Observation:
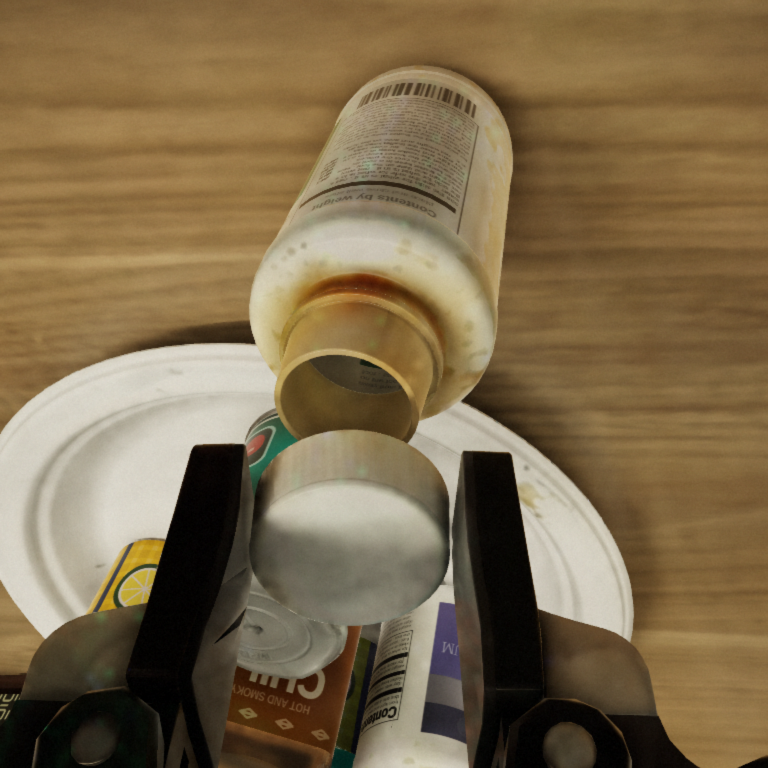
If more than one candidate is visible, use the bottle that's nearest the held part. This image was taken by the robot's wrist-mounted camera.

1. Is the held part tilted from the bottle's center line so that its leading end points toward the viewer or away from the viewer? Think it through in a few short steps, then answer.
If it were straight, the held part would be seen about 48° from end-on
It's seen about 41° from end-on
Its back end leans 48 - 41 = 7° toward the viewer, so its leading end points away from the viewer
Answer: away

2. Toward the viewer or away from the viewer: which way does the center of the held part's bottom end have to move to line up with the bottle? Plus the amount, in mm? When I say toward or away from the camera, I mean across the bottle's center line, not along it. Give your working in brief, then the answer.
Leading end at [352, 504], bottle at [345, 409]
Gap along the axis ≈ 12.2 mm
Pushed straight on, it lands at [367, 447]
Its miss has a component of 31.1 px away from the viewer
Scale that way ≈ 4.79 px/mm
Offset = 31.1 / 4.79 = 6.5 mm
Answer: toward, 6.5 mm

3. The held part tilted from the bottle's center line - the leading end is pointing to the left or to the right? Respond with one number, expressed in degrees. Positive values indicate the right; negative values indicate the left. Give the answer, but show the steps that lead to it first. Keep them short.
Leading end at [352, 504]
10 mm back along its center line: [350, 553]
If it were straight, that would be at [338, 558]
The difference has a component of 10.2 px to the right
At about 7.43 px/mm, that's 10.2 / 7.43 = 1.4 mm
Its back end leans asin(1.4 / 10) = 8° that way, so its leading end points to the left
Answer: -8

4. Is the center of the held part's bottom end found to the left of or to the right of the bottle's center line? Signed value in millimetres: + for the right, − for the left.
4.9

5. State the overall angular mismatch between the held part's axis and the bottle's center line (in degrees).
11°
